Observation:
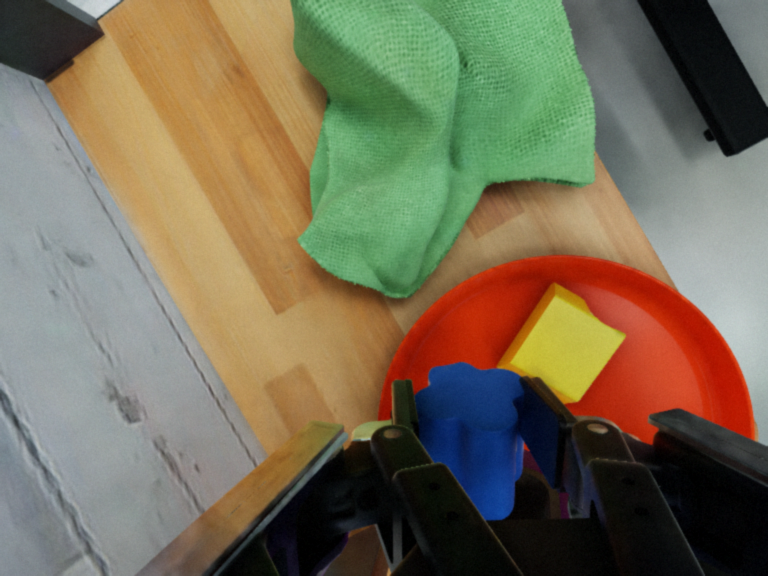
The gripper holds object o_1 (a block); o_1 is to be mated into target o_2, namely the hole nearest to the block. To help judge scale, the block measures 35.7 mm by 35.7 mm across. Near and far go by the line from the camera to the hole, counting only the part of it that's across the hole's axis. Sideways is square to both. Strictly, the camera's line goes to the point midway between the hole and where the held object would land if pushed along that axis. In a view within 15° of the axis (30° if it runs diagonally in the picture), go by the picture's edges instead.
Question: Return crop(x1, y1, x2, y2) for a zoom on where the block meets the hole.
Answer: crop(360, 316, 620, 576)
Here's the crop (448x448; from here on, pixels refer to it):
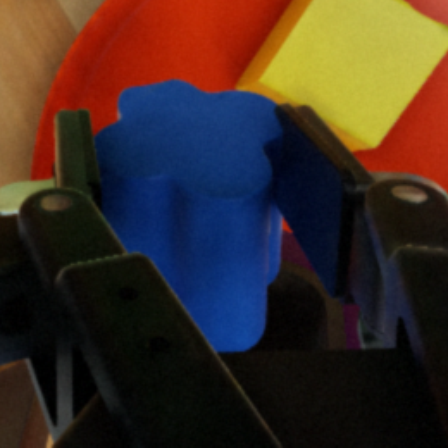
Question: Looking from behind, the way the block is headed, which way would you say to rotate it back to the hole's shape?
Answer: Counterclockwise.
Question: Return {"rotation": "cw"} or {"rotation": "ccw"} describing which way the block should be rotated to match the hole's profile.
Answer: {"rotation": "ccw"}
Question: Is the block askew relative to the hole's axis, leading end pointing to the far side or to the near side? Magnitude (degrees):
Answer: 12° to the far side
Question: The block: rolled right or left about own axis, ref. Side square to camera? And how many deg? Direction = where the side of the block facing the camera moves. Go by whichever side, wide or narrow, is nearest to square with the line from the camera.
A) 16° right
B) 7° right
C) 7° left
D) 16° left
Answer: D
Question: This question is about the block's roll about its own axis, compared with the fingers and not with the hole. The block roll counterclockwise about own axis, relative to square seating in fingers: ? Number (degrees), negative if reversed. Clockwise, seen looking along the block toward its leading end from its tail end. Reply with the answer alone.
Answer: -26
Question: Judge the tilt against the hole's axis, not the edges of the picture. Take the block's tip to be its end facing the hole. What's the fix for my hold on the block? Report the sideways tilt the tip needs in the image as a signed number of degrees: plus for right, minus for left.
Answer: -9°
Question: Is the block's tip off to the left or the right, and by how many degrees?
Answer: The right, 9°
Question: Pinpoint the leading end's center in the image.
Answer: [190, 277]
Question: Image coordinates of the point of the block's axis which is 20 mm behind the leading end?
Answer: [189, 207]
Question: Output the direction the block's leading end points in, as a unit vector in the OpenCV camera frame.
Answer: [0.08, 0.91, 0.41]
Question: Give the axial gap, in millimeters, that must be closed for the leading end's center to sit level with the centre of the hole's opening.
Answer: 5.8 mm
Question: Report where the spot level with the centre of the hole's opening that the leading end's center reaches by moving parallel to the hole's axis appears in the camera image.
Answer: [185, 298]
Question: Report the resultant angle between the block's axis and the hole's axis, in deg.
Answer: 15
